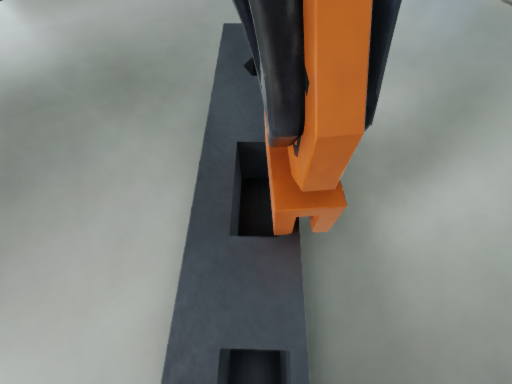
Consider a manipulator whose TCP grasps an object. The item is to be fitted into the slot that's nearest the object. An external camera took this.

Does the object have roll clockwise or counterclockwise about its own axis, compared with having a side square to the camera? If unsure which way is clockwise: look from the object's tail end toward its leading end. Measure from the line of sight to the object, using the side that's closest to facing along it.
Counterclockwise
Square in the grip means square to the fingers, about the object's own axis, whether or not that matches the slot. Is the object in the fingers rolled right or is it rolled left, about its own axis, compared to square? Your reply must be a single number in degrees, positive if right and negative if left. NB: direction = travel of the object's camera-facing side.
+3
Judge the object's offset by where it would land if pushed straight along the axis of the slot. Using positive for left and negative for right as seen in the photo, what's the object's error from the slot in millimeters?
-12.8 mm
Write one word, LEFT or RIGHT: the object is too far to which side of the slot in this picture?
RIGHT
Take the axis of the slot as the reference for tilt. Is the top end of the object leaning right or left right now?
Left
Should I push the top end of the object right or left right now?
Right
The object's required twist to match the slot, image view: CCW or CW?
CW
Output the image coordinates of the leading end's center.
(293, 181)
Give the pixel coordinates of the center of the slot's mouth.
(258, 183)
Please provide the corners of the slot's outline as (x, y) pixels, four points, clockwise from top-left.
(237, 141), (282, 142), (285, 237), (229, 235)
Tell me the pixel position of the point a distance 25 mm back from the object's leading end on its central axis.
(301, 135)
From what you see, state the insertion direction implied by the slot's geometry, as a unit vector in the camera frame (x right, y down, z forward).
[0.00, 0.46, 0.89]
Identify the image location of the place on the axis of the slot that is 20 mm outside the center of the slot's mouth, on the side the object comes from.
(258, 151)
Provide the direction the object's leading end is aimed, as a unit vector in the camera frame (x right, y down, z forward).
[0.07, 0.46, 0.89]
